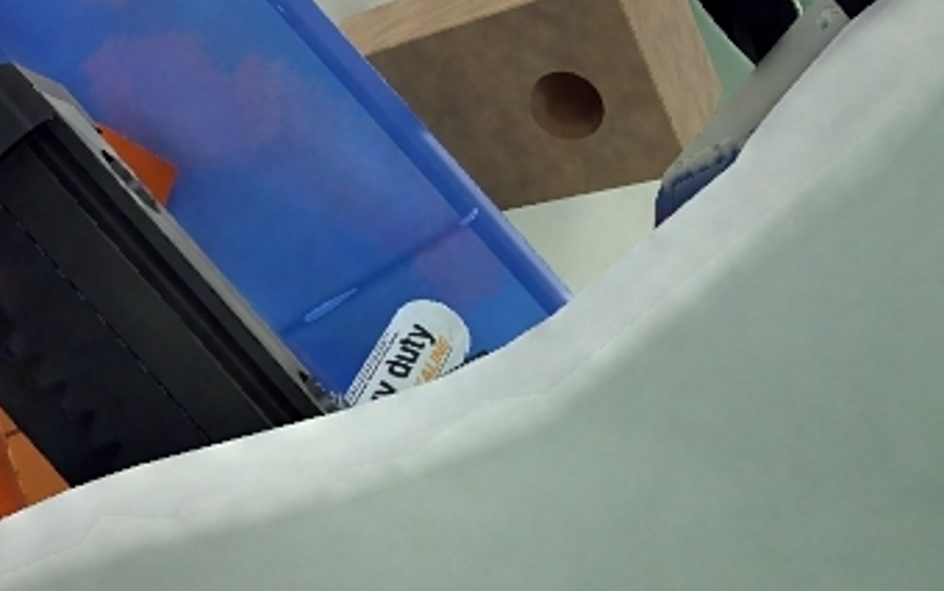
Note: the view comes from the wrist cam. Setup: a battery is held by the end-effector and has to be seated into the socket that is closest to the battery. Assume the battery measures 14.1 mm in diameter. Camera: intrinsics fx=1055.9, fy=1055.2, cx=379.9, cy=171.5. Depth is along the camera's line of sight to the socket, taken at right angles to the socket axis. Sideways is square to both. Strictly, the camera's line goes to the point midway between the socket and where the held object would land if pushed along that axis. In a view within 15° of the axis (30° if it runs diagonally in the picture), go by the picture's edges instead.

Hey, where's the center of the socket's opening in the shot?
x=565, y=106
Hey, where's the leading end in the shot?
x=432, y=331
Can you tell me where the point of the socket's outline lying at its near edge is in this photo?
x=582, y=77
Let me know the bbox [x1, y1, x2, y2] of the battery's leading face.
[395, 298, 471, 364]
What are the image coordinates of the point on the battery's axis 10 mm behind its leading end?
x=413, y=367
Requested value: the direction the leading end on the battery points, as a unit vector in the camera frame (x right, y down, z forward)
[0.37, -0.47, 0.80]
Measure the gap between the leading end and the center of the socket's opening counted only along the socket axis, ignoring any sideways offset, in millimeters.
70.2 mm
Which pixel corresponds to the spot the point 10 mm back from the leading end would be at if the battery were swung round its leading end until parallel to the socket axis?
x=410, y=369
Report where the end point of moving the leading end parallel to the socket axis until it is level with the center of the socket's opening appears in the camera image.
x=548, y=132
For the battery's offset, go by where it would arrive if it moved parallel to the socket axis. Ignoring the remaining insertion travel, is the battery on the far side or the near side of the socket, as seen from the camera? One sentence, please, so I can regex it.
It is on the far side.
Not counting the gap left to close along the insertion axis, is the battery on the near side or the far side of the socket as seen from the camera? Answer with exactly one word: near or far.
far
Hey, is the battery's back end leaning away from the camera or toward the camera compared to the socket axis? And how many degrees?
toward, 5°
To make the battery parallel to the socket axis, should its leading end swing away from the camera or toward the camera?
toward
